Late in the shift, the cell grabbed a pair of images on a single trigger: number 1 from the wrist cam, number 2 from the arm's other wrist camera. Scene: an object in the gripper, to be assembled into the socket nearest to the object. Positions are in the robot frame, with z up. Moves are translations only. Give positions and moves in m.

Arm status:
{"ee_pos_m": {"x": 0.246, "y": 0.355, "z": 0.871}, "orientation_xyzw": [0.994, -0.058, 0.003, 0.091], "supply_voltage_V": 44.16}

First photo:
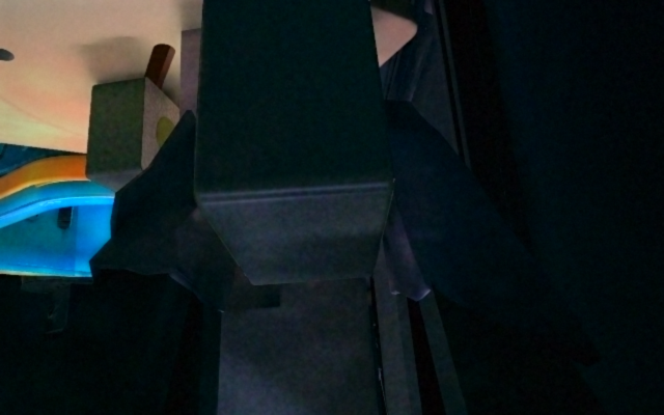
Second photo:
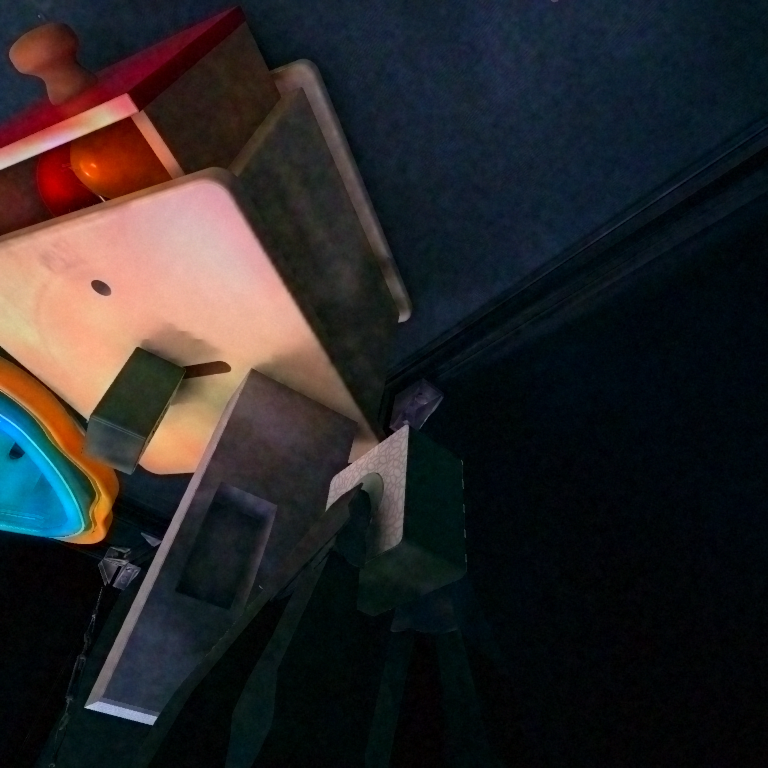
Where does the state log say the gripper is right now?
{"x": 0.246, "y": 0.355, "z": 0.871}
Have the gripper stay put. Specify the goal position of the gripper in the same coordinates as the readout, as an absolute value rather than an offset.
{"x": 0.246, "y": 0.355, "z": 0.871}
